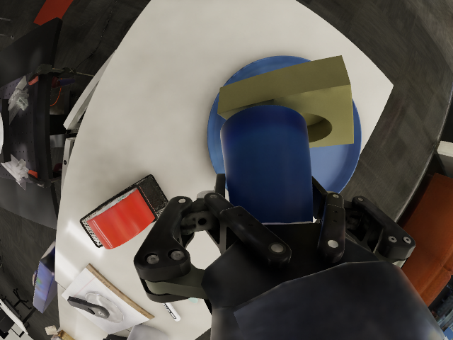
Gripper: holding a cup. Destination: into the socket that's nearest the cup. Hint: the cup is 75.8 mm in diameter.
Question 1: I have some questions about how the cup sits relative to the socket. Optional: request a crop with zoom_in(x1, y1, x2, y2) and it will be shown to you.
zoom_in(140, 30, 380, 270)
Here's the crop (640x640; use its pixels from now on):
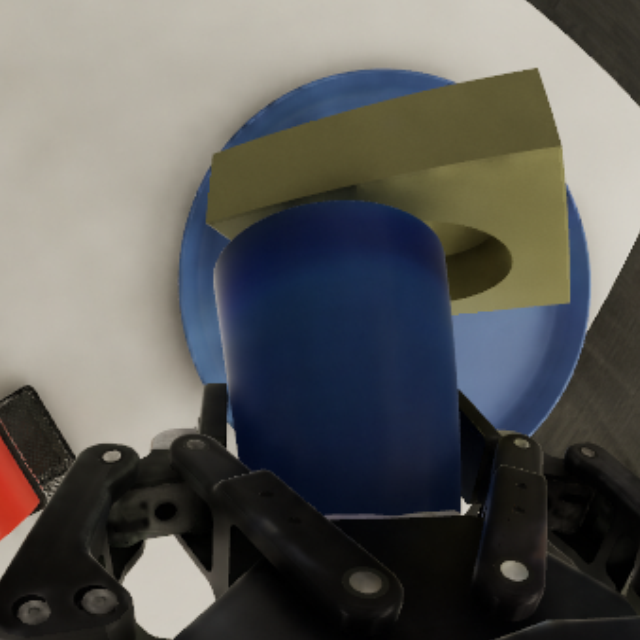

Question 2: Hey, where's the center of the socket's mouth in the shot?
[414, 269]

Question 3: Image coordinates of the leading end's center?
[330, 277]

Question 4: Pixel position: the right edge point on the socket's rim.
[510, 270]

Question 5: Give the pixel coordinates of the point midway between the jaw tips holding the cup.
[329, 402]

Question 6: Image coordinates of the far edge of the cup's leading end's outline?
[340, 330]

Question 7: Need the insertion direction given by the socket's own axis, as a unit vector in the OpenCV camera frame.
[0.07, -0.97, 0.22]

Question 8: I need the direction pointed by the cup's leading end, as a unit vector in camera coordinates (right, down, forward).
[-0.02, -0.92, 0.40]

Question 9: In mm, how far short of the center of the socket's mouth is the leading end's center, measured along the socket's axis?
15.9 mm

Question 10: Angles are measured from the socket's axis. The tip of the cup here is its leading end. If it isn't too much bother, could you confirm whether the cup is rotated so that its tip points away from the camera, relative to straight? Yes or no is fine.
Yes

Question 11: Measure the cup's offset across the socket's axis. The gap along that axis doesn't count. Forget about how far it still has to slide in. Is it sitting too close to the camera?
Yes

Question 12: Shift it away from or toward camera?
Away

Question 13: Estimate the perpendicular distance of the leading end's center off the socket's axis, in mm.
42.7 mm

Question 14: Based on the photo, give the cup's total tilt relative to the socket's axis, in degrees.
12°
